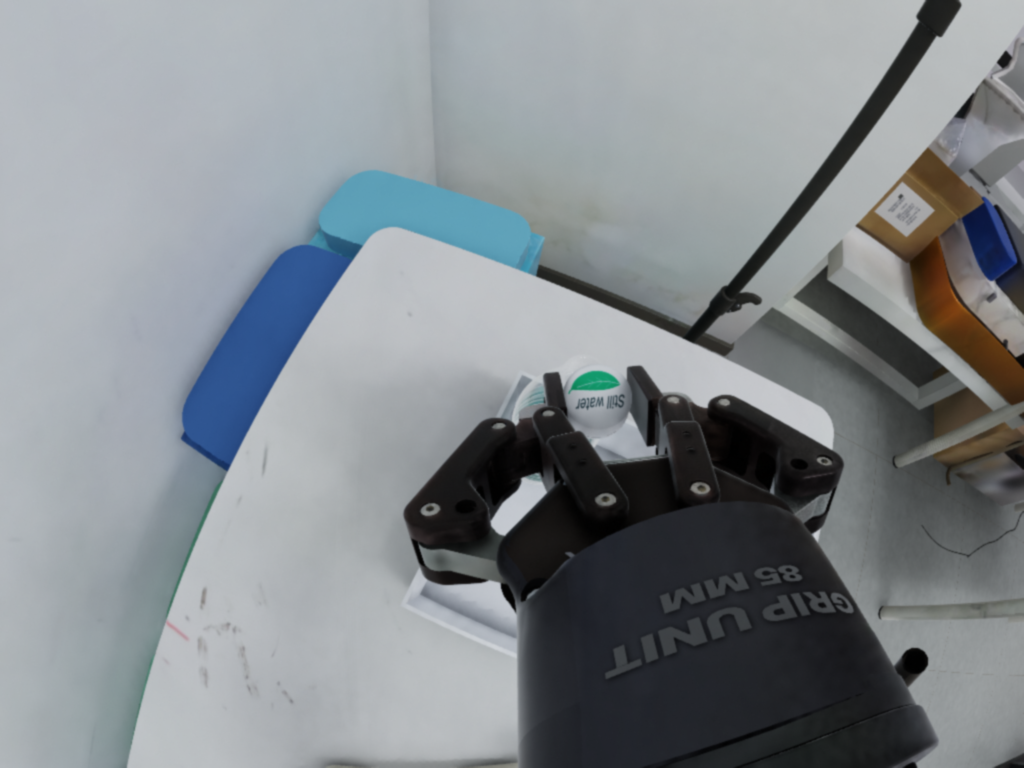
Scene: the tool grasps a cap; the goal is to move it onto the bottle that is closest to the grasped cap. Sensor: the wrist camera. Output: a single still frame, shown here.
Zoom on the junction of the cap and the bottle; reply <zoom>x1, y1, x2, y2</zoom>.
<zoom>500, 340, 690, 530</zoom>
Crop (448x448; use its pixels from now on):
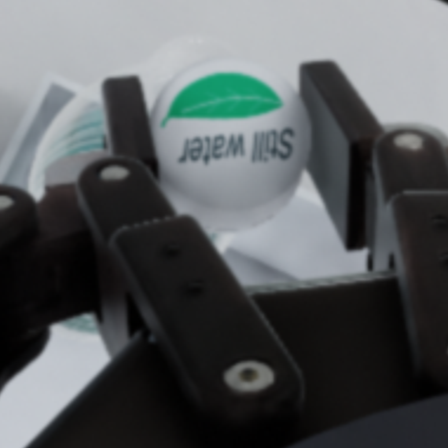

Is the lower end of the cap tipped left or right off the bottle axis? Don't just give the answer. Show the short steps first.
Lower end at (223, 156)
10 mm back along its center line: (228, 139)
If it were straight, that would be at (236, 140)
The difference has a component of 8.2 px left
At about 4.93 px/mm, that's 8.2 / 4.93 = 1.7 mm
Its top leans asin(1.7 / 10) = 10° that way, so its lower end points right
Final answer: Right

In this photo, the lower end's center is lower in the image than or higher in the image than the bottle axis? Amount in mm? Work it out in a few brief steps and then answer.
Lower end at (223, 156), bottle at (201, 86)
Gap along the axis ≈ 8.2 mm
Pushed straight on, it lands at (213, 168)
Its miss has a component of 81.7 px down in the image
Scale that way ≈ 4.43 px/mm
Offset = 81.7 / 4.43 = 18.4 mm
Final answer: Lower, 18.4 mm

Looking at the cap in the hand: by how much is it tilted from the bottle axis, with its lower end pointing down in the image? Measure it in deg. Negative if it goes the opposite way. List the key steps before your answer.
Lower end at (223, 156)
10 mm back along its center line: (228, 139)
If it were straight, that would be at (236, 140)
The difference has a component of 0.5 px up in the image
At about 4.88 px/mm, that's 0.5 / 4.88 = 0.1 mm
Its top leans asin(0.1 / 10) = 1° that way, so its lower end points down in the image
Final answer: 1

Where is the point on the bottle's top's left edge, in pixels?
(143, 84)

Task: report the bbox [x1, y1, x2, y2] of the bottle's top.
[144, 33, 257, 143]

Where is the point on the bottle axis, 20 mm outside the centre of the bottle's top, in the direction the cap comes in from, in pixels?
(225, 49)

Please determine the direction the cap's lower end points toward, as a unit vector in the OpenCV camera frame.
[0.08, 0.37, 0.93]

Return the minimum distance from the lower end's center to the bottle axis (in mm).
18.5 mm
